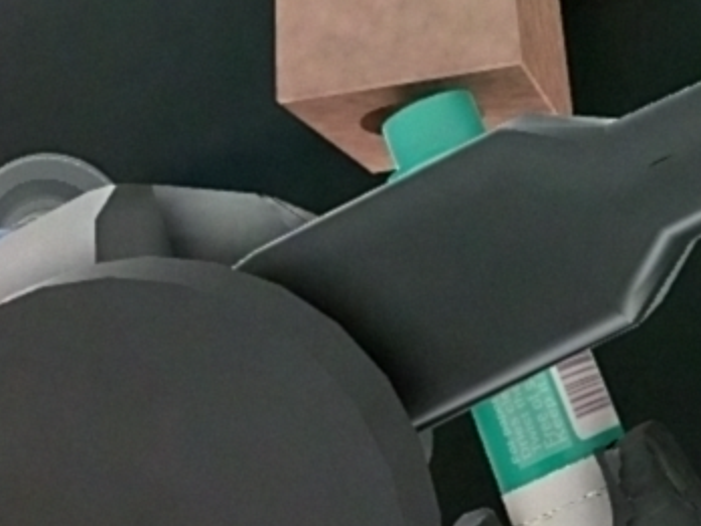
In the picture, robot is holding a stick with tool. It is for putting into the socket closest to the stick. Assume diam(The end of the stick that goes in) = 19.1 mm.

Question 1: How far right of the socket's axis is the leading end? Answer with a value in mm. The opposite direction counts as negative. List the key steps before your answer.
Leading end at (427,111), socket at (422,119)
Gap along the axis ≈ 3.5 mm
Pushed straight in, it lands at (425,90)
Its miss has a component of 5.0 px right
Scale that way ≈ 6.06 px/mm
Offset = 5.0 / 6.06 = 0.8 mm
Final answer: +0.8
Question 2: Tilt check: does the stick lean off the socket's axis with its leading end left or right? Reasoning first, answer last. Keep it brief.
Leading end at (427,111)
50 mm back along its center line: (550,428)
If it were straight, that would be at (450,454)
The difference has a component of 102.1 px right
At about 7.02 px/mm, that's 102.1 / 7.02 = 14.5 mm
Its rear end leans asin(14.5 / 50) = 17° that way, so its leading end points left
Final answer: Left
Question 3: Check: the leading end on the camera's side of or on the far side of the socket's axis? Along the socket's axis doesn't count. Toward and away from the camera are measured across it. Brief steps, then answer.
Leading end at (427,111), socket at (422,119)
Gap along the axis ≈ 3.5 mm
Pushed straight in, it lands at (425,90)
Its miss has a component of 27.9 px towards the camera
Scale that way ≈ 1.83 px/mm
Offset = 27.9 / 1.83 = 15.2 mm
Final answer: Camera's side
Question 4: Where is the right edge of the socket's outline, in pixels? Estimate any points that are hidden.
(485,114)
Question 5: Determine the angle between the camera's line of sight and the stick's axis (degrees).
75°
